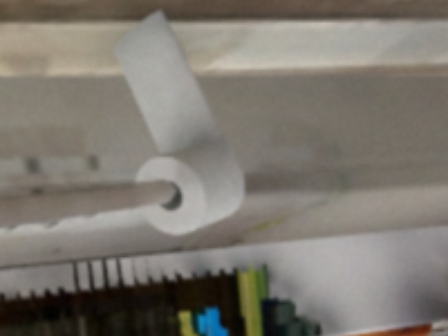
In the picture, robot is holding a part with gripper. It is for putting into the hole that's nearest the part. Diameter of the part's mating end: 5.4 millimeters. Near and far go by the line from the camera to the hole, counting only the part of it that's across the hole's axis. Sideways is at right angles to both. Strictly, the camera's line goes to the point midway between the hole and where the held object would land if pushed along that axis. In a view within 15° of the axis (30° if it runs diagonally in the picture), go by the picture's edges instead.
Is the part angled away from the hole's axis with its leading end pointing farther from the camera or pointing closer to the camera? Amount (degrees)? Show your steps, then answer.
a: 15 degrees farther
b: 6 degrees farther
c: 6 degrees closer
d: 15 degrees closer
Leading end at (172, 190)
50 mm back along its center line: (74, 202)
If it were straight, that would be at (30, 241)
The difference has a component of 49.1 px closer to the camera
At about 3.84 px/mm, that's 49.1 / 3.84 = 12.8 mm
Its rear end leans asin(12.8 / 50) = 15° that way, so its leading end points farther from the camera
Final answer: a
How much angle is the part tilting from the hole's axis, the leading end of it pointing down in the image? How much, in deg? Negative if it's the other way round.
+5
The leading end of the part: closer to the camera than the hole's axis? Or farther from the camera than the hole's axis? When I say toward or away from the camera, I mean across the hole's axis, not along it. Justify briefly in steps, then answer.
Leading end at (172, 190), hole at (168, 195)
Gap along the axis ≈ 3.2 mm
Pushed straight in, it lands at (180, 187)
Its miss has a component of 14.3 px closer to the camera
Scale that way ≈ 3.65 px/mm
Offset = 14.3 / 3.65 = 3.9 mm
Final answer: closer
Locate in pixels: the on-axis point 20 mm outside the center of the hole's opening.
(116, 214)
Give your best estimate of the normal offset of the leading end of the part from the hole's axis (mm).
4.0 mm
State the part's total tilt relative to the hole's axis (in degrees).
16 degrees
